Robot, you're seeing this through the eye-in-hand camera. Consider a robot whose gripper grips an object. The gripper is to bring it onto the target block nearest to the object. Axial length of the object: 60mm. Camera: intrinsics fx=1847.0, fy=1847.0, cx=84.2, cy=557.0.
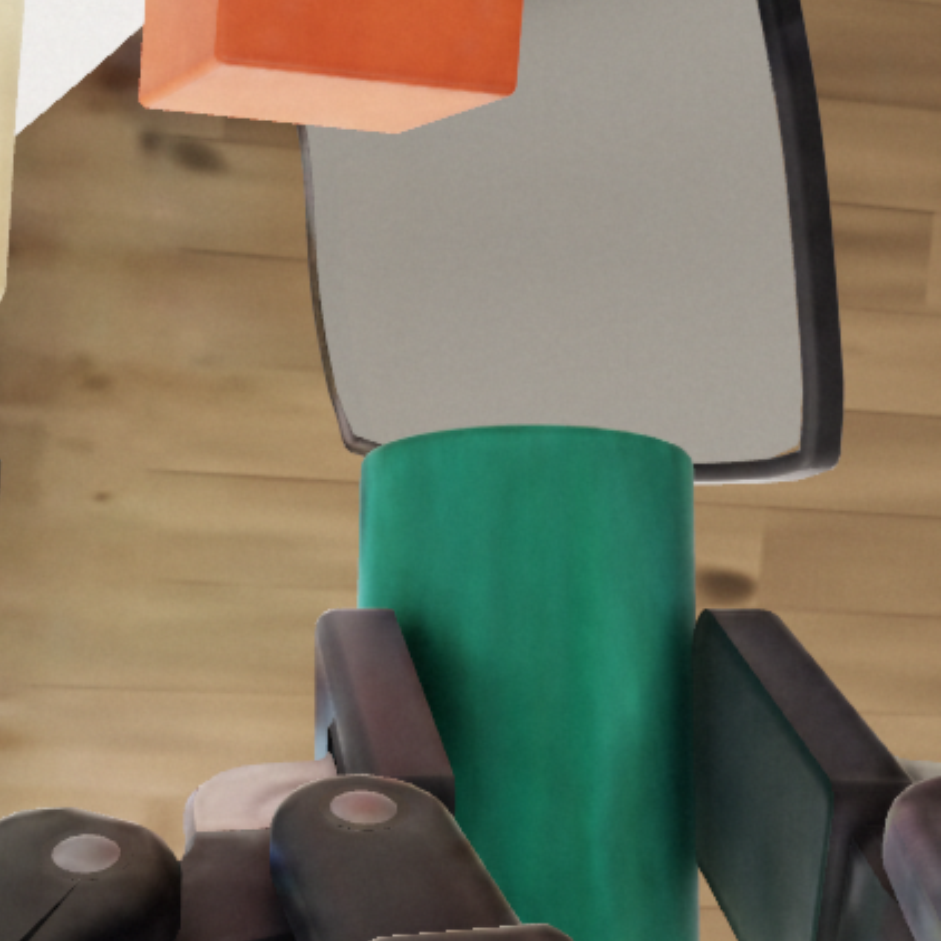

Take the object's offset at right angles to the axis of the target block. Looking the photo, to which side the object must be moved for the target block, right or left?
Left

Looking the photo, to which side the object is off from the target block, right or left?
Right

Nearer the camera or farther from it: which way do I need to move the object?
Farther from it.

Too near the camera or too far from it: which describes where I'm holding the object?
Too near the camera.

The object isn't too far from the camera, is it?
No, it isn't.

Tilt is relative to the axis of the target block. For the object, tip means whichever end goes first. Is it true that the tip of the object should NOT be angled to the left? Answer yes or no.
yes

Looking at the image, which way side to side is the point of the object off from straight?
Left

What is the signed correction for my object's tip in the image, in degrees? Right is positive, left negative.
3°

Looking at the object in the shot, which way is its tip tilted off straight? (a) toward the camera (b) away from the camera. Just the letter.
b

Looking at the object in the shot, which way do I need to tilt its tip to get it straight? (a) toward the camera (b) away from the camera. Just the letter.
a
